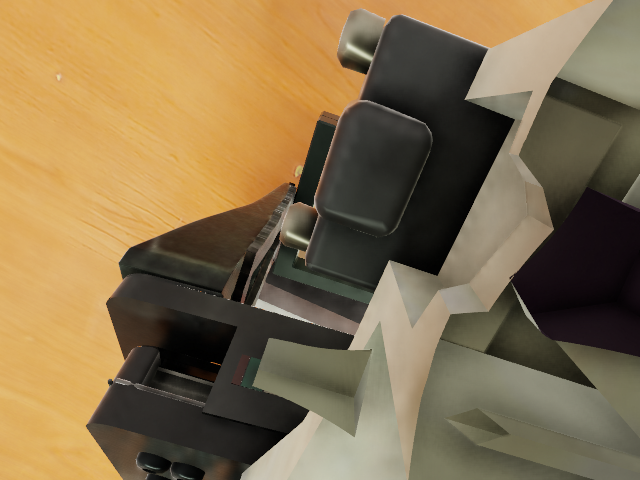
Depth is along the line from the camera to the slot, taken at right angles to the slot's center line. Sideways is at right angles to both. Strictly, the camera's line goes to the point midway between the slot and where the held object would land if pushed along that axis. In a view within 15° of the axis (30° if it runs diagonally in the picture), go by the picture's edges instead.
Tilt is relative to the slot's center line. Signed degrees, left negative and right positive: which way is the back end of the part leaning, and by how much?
-12°
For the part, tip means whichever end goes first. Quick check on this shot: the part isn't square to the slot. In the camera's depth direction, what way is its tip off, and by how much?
Toward the camera, 5°
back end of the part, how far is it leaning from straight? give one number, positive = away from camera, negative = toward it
+5°
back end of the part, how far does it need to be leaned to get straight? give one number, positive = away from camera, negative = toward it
-5°
